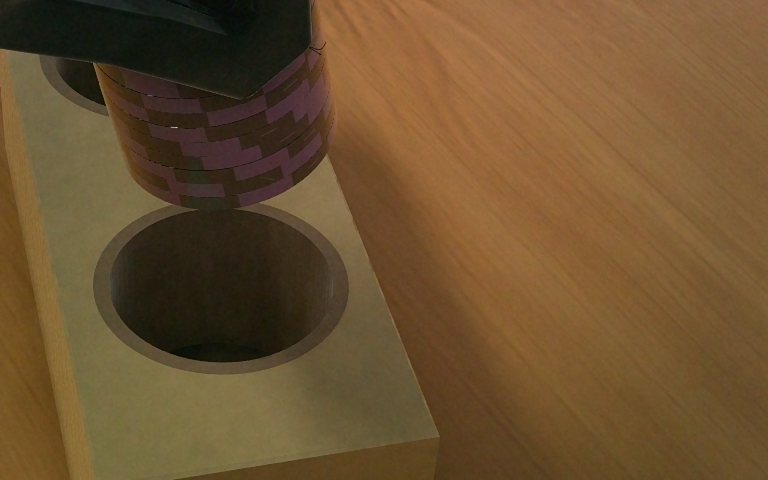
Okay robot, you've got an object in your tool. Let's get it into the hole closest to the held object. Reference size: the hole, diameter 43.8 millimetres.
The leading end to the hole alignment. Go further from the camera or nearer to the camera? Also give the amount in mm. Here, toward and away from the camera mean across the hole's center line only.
0.3 mm nearer
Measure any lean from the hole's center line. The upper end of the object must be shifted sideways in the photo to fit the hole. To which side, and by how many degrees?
Right, 11°
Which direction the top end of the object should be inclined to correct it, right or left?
It should be inclined to the right.
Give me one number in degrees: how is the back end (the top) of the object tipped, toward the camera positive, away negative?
+7°
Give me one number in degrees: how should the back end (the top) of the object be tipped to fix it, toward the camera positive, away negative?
-7°
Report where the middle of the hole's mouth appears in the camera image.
(221, 281)
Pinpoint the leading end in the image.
(228, 128)
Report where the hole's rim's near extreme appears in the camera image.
(219, 362)
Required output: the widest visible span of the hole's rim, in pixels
223
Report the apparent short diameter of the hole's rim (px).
153
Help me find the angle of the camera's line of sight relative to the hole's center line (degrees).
46
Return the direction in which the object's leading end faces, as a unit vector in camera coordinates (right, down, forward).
[0.10, 0.65, 0.75]
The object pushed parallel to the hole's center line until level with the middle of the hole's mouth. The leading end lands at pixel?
(224, 280)
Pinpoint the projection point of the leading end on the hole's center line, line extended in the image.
(225, 129)
